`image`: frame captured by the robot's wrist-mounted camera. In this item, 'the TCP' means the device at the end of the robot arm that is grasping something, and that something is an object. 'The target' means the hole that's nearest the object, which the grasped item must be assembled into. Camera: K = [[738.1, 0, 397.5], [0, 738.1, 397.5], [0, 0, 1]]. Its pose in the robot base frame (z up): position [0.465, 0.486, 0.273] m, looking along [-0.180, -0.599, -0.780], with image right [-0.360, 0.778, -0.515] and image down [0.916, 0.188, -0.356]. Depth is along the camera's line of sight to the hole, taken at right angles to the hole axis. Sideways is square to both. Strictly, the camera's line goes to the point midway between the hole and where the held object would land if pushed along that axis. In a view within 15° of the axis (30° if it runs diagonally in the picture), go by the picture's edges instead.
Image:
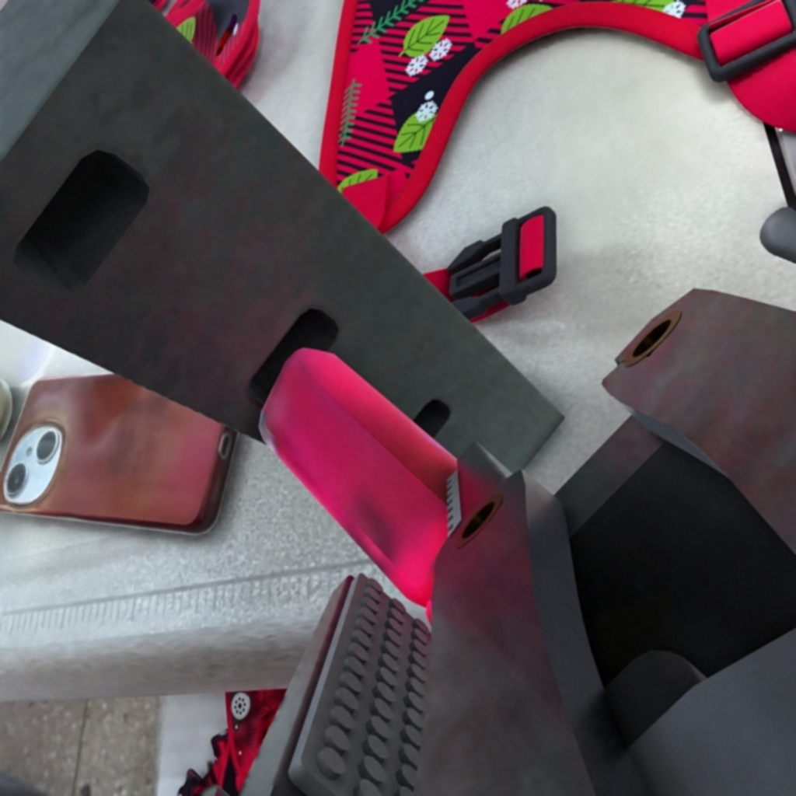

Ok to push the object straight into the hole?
No. Roll the object 16° clockwise, as seen from its back end. Move the object 5.4 mm up in the image and 0.7 mm away from the camera. Then push it straight in.
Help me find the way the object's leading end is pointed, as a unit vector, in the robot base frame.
[-0.36, -0.93, 0.01]
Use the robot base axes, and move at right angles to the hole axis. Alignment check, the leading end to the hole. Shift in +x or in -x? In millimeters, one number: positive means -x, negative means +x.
+4.9
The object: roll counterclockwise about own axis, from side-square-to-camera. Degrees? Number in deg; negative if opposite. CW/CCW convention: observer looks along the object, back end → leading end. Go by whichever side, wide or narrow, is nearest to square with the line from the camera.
+26
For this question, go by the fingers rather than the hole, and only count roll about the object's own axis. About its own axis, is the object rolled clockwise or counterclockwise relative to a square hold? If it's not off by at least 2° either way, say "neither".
counterclockwise
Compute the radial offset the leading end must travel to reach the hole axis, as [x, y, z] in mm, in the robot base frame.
[-4.9, 1.9, -1.5]
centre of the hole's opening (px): [294, 359]
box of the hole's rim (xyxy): [248, 308, 338, 407]
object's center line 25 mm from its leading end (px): [352, 449]
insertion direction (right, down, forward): [-0.60, -0.50, 0.62]
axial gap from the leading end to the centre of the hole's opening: 5.5 mm
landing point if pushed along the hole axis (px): [276, 374]
